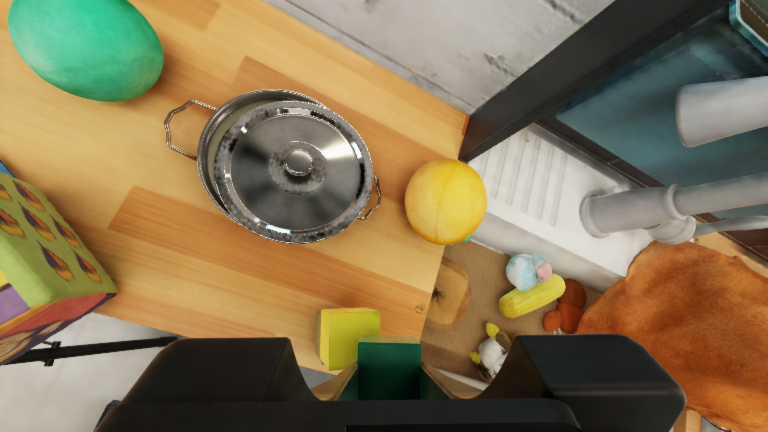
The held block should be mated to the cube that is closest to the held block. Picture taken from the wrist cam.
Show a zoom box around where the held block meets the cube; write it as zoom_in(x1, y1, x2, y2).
zoom_in(270, 242, 460, 432)
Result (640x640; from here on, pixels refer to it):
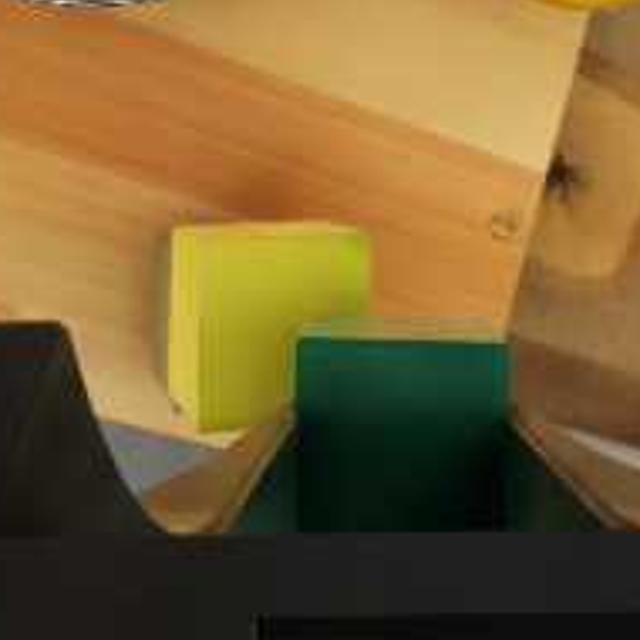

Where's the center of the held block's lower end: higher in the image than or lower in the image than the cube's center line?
lower

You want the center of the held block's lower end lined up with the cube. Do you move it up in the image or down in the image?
up

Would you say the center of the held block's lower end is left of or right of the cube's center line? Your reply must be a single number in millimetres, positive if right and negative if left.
15.8

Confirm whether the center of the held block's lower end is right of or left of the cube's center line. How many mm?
right, 15.8 mm

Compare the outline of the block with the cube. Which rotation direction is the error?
Clockwise

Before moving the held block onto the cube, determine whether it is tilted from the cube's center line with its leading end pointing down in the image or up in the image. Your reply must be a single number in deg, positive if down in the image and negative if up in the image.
3

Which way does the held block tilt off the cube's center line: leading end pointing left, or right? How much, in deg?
right, 20°
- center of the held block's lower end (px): (398,409)
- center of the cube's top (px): (288,330)
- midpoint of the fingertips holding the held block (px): (390,428)
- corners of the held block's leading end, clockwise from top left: (311,311), (489,315), (489,513), (303,507)
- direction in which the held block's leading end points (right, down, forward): [0.00, 0.24, 0.97]
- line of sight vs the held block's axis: 11°
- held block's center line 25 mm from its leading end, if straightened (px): (462,455)
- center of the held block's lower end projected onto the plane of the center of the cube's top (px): (379,396)
